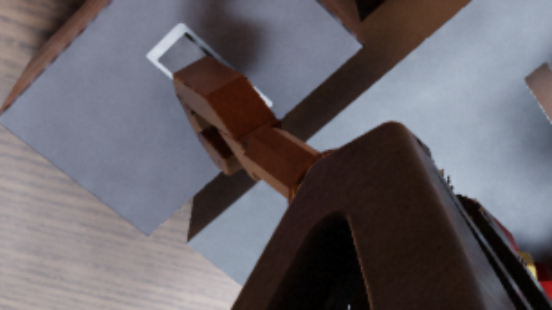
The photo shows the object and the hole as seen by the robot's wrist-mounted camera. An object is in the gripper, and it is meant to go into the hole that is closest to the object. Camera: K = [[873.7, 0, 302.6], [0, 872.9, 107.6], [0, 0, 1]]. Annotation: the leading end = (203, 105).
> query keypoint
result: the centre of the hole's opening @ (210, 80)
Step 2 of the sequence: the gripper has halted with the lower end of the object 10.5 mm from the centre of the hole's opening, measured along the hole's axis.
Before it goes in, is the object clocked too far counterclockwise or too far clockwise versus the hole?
clockwise
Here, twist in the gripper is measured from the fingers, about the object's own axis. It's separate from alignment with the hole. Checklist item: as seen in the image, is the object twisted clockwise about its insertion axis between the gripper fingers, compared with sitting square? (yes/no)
Yes
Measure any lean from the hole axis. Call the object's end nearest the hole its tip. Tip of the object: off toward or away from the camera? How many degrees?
Away, 17°
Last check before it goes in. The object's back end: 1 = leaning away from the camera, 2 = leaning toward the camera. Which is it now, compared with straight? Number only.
2
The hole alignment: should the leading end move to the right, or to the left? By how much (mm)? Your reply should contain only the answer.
right, 0.6 mm
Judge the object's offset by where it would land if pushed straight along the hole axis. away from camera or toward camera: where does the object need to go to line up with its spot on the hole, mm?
toward camera, 0.7 mm
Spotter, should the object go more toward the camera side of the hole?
Yes
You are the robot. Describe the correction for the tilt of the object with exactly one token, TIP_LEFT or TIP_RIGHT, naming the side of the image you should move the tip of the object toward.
TIP_RIGHT
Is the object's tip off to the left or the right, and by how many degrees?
The left, 21°
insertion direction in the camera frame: [-0.03, -0.46, 0.89]
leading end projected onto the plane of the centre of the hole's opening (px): (207, 82)
